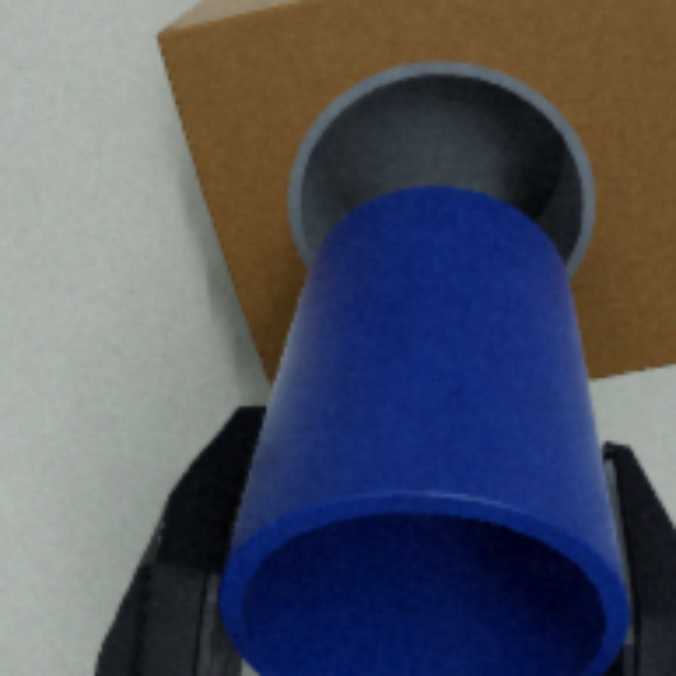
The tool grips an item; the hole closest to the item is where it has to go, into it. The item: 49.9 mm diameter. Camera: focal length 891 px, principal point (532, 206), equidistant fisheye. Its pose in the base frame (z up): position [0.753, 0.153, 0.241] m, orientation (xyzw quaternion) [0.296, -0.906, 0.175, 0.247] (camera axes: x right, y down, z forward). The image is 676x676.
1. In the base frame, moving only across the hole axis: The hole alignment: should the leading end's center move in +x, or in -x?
+x
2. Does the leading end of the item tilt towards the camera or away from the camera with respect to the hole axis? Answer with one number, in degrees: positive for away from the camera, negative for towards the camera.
-2
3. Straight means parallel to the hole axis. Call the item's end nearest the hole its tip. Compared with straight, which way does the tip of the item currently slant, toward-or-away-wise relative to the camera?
Toward the camera
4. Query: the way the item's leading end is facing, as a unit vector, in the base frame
[0.01, -0.73, -0.69]
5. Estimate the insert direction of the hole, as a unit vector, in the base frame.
[0.00, -0.70, -0.71]
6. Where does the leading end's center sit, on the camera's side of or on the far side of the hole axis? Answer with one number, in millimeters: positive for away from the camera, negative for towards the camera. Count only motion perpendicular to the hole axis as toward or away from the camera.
15.1
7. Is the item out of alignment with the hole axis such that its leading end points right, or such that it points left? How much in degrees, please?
right, 1 degree
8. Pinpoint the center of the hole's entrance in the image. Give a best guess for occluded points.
(441, 211)
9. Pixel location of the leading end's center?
(437, 307)
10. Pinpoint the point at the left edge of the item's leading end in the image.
(305, 301)
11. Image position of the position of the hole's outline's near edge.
(446, 74)
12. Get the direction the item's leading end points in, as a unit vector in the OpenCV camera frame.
[-0.06, -0.45, 0.89]
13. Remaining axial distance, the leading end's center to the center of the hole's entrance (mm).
9.6 mm
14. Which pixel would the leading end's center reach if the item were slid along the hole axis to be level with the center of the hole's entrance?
(438, 281)
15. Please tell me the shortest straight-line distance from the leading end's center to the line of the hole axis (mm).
15.1 mm
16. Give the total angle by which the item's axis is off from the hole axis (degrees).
2 degrees
